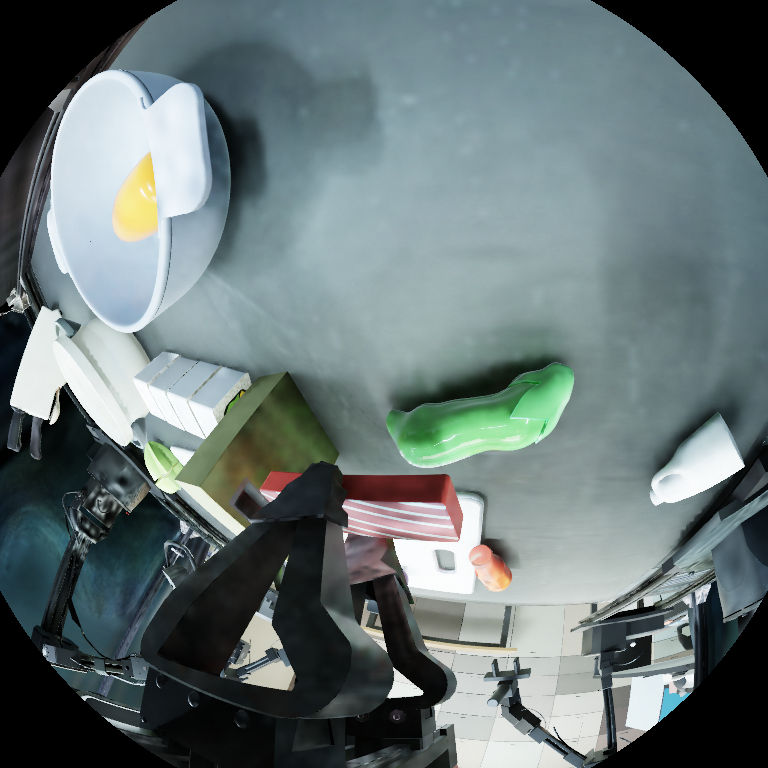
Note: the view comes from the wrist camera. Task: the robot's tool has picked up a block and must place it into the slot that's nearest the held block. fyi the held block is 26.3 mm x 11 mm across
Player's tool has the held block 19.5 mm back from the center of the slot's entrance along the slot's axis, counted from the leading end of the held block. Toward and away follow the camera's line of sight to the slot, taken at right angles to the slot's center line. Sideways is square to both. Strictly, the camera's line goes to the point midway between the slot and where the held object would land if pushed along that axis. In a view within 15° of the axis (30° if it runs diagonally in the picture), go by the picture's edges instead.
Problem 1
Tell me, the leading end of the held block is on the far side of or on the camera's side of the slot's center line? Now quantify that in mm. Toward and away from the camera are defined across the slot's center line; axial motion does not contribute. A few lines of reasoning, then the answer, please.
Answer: Leading end at (281, 498), slot at (258, 510)
Gap along the axis ≈ 19.5 mm
Pushed straight in, it lands at (253, 493)
Its miss has a component of 8.1 px towards the camera
Scale that way ≈ 1.53 px/mm
Offset = 8.1 / 1.53 = 5.3 mm
=> camera's side, 5.3 mm
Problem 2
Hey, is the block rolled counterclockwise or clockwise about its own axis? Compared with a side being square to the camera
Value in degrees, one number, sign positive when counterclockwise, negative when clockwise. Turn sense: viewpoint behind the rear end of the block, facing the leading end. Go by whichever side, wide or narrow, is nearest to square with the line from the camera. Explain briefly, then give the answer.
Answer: Across its leading end, its midline runs from (275, 508) to (286, 488)
Square to the camera, that would run from (279, 510) to (282, 486)
So it's rolled about 31° clockwise
=> -31
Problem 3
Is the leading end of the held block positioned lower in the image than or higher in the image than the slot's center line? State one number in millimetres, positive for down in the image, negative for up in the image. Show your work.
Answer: Leading end at (281, 498), slot at (258, 510)
Gap along the axis ≈ 19.5 mm
Pushed straight in, it lands at (253, 493)
Its miss has a component of 15.5 px up in the image
Scale that way ≈ 1.98 px/mm
Offset = 15.5 / 1.98 = 7.8 mm
=> -7.8
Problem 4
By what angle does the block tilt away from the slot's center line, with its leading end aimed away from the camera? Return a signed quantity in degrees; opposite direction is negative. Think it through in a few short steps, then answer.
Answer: If it were straight, the block would be seen about 45° from end-on
It's seen about 44° from end-on
Its rear end leans 45 - 44 = 1° towards the camera, so its leading end points away from the camera
=> 1
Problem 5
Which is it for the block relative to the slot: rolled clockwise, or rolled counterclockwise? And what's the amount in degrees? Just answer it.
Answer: clockwise, 2°
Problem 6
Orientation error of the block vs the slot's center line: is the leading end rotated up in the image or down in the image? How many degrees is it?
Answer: down, 1°
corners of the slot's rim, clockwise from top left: (248, 482), (280, 514), (269, 536), (233, 504)
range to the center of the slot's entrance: 15.6 cm
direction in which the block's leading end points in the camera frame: [-0.89, 0.13, 0.44]
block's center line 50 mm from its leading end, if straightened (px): (382, 510)
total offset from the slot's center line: 9.5 mm
